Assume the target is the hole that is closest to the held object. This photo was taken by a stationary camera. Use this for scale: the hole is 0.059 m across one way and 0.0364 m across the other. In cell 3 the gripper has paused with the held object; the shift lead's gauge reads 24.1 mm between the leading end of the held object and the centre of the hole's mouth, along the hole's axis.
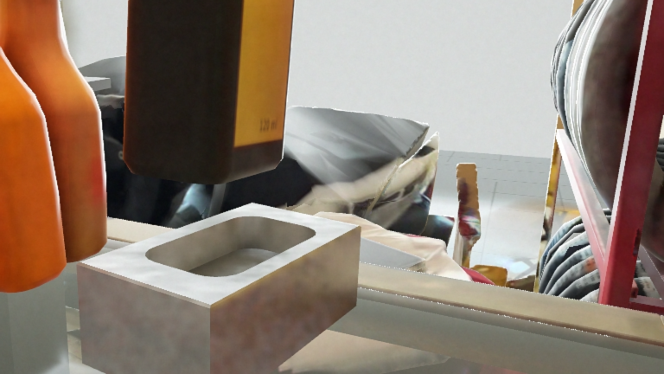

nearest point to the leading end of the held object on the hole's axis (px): [237, 173]
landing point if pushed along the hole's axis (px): [209, 237]
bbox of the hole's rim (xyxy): [131, 213, 325, 282]
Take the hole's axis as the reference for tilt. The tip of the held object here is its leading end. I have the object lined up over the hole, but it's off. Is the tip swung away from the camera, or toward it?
Toward the camera.
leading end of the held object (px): [209, 169]
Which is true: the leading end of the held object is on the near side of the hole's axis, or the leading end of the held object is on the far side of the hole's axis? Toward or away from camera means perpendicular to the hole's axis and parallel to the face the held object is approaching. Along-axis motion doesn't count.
far side
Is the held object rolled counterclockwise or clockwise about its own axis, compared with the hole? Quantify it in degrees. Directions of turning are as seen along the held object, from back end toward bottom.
13° counterclockwise
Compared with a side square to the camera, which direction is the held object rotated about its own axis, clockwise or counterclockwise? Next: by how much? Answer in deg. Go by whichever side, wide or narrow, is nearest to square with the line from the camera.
28° clockwise
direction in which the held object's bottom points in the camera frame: [-0.09, 0.98, 0.17]
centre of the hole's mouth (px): [236, 241]
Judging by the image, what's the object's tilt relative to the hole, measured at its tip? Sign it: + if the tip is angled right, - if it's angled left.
-3°
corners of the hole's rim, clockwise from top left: [131, 255], [247, 213], [325, 230], [222, 282]
